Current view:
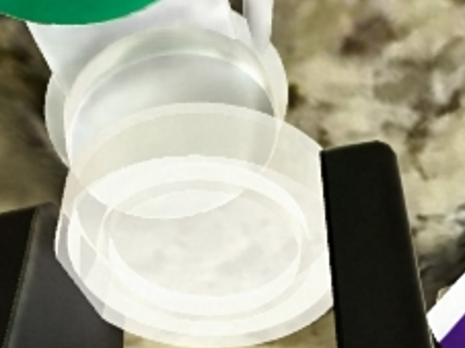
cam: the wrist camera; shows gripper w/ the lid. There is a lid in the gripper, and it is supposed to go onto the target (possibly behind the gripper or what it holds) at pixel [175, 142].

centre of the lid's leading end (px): [207, 217]
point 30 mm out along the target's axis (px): [215, 328]
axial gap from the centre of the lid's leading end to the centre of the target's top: 12.4 mm
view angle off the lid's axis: 46°
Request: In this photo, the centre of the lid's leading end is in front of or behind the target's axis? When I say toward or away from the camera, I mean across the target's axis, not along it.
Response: behind
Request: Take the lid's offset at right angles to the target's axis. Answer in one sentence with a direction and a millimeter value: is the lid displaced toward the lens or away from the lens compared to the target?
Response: It is displaced 2.4 mm away from the lens.
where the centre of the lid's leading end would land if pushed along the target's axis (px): [192, 154]
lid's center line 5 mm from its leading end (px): [205, 250]
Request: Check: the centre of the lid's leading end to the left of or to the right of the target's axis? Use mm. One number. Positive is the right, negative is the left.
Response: 1.7
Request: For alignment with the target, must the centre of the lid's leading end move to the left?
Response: yes
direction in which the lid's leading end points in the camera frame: [0.02, -0.73, 0.68]
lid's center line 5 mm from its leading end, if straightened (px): [214, 247]
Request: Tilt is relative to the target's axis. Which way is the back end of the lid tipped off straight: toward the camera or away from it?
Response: The back end is tipped away from the camera.
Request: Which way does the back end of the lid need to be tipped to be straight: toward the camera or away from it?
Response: The back end needs to be tipped toward the camera.
